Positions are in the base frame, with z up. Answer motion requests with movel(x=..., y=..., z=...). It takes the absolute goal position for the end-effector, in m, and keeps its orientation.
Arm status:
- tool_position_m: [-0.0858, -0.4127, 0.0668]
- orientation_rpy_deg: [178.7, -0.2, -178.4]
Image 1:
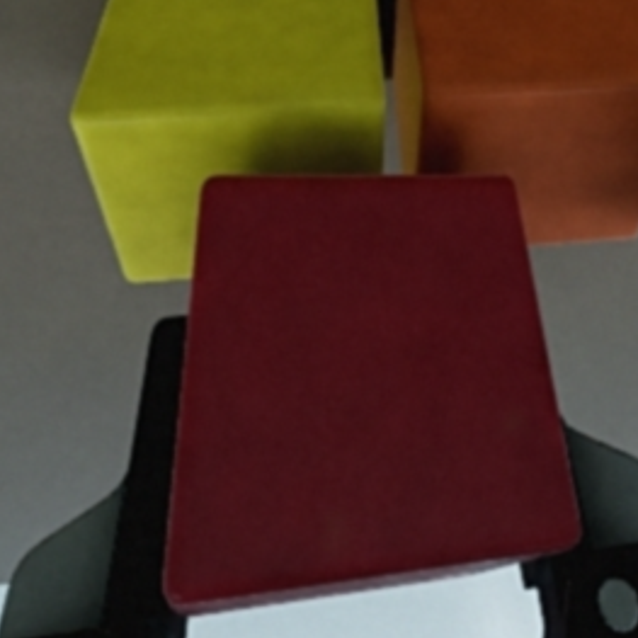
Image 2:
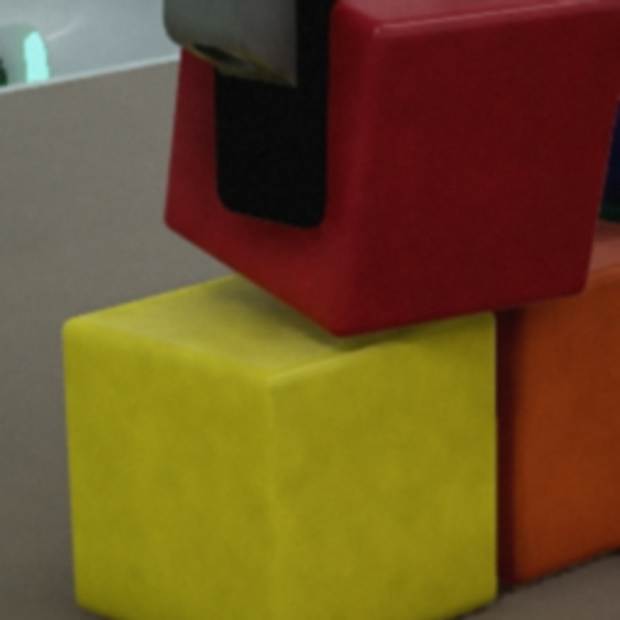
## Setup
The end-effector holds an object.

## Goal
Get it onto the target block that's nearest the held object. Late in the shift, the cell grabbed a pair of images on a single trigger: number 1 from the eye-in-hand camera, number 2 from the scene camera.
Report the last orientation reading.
[178.7, -0.2, -178.4]
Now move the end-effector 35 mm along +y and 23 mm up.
movel(x=-0.0858, y=-0.3777, z=0.0898)
